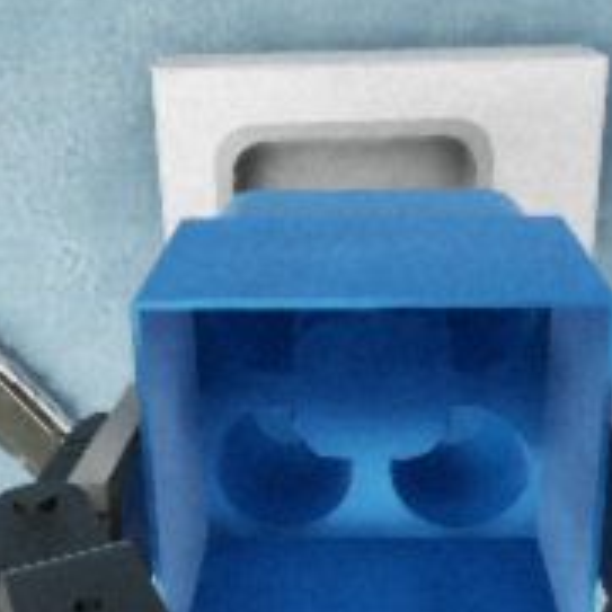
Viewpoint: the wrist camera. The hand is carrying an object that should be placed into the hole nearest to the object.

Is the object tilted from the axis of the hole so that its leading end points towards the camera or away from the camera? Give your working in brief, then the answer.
If it were straight, the object would be seen about 26° from end-on
It's seen about 25° from end-on
Its rear end leans 26 - 25 = 1° towards the camera, so its leading end points away from the camera
Answer: away
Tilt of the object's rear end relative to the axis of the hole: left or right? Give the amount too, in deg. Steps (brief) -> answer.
Leading end at (370, 335)
50 mm back along its center line: (373, 480)
If it were straight, that would be at (408, 483)
The difference has a component of 32.7 px left
At about 6.94 px/mm, that's 32.7 / 6.94 = 4.7 mm
Its rear end leans asin(4.7 / 50) = 5° that way, so its leading end points right
Answer: left, 5°
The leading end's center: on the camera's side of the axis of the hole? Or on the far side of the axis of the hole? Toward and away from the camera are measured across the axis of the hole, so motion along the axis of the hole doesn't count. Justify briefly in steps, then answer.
Leading end at (370, 335), hole at (356, 254)
Gap along the axis ≈ 59.0 mm
Pushed straight in, it lands at (344, 235)
Its miss has a component of 21.3 px towards the camera
Scale that way ≈ 3.69 px/mm
Offset = 21.3 / 3.69 = 5.8 mm
Answer: camera's side
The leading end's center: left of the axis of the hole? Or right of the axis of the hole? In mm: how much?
left, 1.6 mm
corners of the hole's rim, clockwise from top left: (230, 141), (477, 133), (469, 356), (242, 367)
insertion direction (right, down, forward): [-0.08, -0.33, 0.94]
